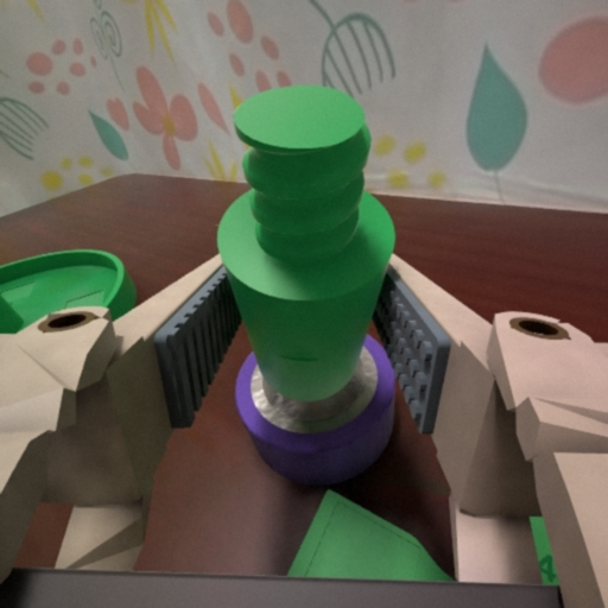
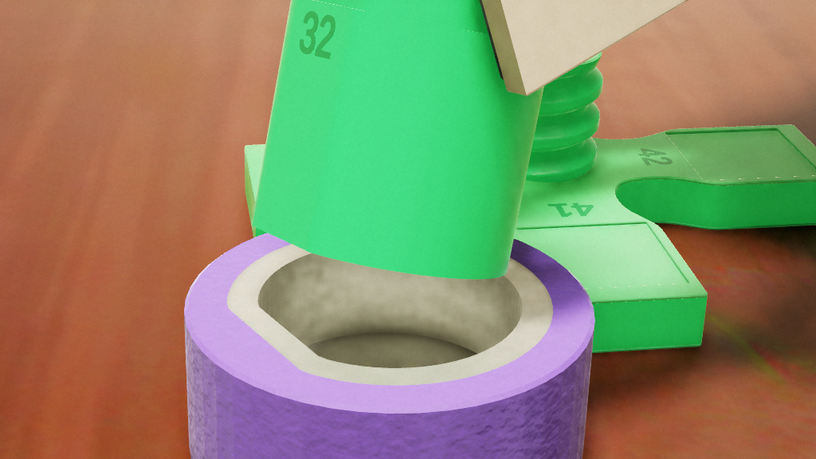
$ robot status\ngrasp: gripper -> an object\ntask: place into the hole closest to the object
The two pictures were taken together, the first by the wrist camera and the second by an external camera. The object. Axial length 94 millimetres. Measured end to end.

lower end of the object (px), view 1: [307, 350]
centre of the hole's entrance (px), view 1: [312, 373]
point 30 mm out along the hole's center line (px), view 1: [302, 321]
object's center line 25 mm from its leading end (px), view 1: [307, 319]
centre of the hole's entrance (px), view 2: [390, 300]
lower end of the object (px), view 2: [379, 246]
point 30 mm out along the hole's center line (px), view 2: [394, 133]
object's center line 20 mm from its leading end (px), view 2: [402, 125]
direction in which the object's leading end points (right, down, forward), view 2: [-0.19, 0.97, 0.14]
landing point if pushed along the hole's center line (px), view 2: [378, 307]
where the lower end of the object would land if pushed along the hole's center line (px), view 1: [311, 368]
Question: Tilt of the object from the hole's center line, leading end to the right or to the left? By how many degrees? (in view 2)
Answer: 9 deg left
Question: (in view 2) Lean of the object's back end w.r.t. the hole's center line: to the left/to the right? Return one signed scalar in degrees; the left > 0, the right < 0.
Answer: -9
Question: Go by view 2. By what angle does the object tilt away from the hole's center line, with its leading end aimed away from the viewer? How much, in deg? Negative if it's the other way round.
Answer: -17
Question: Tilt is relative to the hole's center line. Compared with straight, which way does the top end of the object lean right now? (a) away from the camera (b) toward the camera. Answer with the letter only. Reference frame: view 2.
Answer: a
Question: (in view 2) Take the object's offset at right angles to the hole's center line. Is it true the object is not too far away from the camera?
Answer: Yes
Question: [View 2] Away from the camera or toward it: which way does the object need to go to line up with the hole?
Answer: away
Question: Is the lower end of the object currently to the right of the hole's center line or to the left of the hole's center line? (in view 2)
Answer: left
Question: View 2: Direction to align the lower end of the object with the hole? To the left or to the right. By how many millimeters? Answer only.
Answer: 1.9 mm right
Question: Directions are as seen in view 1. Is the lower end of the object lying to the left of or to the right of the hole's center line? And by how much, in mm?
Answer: 0.3 mm left
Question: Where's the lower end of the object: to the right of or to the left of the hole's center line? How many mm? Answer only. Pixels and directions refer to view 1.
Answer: 0.3 mm left
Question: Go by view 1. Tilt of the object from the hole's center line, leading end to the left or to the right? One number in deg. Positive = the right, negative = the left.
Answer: -5
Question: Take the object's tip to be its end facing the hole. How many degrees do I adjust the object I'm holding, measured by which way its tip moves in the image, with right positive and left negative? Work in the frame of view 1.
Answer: 5°
